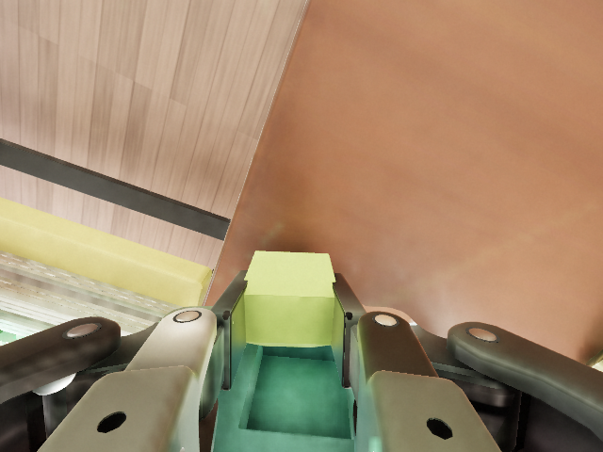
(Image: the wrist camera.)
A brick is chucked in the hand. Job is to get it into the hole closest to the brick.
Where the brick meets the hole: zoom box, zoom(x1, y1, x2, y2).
zoom(150, 162, 440, 452)
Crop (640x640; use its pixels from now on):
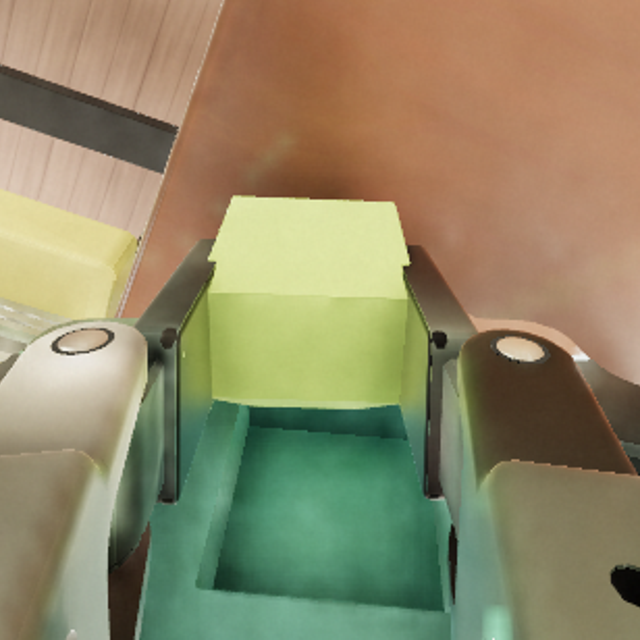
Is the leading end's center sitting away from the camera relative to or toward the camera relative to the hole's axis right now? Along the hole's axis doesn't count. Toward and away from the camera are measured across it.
Away
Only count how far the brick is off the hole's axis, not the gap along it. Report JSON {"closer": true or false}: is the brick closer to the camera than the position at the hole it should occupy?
{"closer": false}
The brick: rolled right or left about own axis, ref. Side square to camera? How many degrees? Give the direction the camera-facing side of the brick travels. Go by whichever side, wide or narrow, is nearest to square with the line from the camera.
Left, 0.8°
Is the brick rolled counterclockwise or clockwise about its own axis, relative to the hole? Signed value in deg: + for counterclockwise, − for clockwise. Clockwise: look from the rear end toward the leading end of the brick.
3.3
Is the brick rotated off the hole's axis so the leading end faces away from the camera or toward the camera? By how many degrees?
Toward, 4.9°
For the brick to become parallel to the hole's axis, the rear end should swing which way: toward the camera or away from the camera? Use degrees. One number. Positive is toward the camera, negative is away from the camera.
4.9
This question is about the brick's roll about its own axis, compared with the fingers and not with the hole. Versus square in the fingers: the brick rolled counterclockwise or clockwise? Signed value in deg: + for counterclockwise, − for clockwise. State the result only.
-0.2
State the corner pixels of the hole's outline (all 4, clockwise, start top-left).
(247, 373), (435, 389), (466, 614), (194, 588)
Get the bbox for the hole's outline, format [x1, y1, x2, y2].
[194, 373, 466, 614]
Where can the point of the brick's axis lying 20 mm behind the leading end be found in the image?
(310, 258)
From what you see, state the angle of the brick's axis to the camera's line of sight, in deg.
49.6°
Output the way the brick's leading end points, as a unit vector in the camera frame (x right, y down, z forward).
[-0.05, 0.94, 0.33]
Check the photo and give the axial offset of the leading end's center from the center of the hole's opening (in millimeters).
6 mm
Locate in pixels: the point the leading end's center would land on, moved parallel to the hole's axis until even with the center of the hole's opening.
(306, 378)
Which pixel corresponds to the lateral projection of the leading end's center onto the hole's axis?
(338, 443)
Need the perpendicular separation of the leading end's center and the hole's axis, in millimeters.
19 mm
